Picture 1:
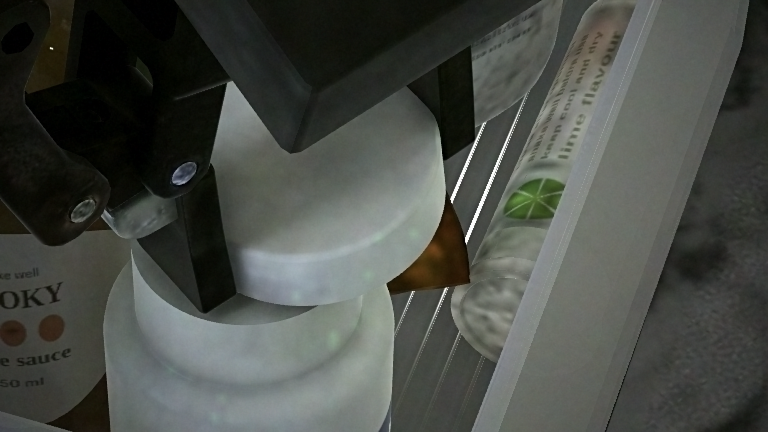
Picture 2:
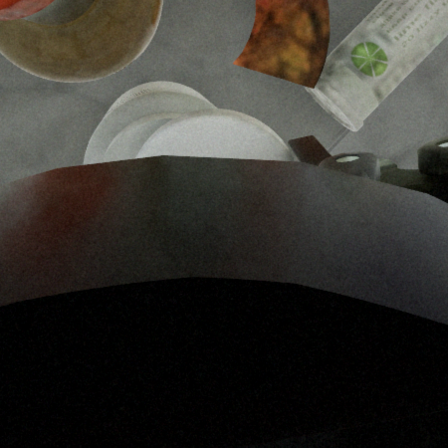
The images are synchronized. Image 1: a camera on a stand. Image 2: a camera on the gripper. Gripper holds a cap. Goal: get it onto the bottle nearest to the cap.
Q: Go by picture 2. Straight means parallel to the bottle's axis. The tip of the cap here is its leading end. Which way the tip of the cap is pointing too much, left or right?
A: It points too much to the right.
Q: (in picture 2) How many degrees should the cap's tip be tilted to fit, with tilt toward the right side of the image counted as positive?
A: -6.2°
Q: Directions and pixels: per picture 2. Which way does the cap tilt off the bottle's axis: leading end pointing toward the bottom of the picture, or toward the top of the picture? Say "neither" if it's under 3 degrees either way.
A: neither
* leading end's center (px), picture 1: (311,197)
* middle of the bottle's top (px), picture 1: (246,233)
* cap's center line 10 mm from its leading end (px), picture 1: (306,162)
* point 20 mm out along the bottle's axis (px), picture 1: (244,157)
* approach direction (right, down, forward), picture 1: [-0.02, 0.65, 0.76]
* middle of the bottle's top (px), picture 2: (169,191)
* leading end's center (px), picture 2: (214,193)
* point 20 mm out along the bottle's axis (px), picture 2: (171,209)
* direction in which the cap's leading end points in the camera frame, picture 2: [0.00, -0.19, 0.98]
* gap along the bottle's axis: 3.8 mm
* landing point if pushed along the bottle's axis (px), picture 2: (213,190)
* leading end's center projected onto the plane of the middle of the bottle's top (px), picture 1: (311,212)
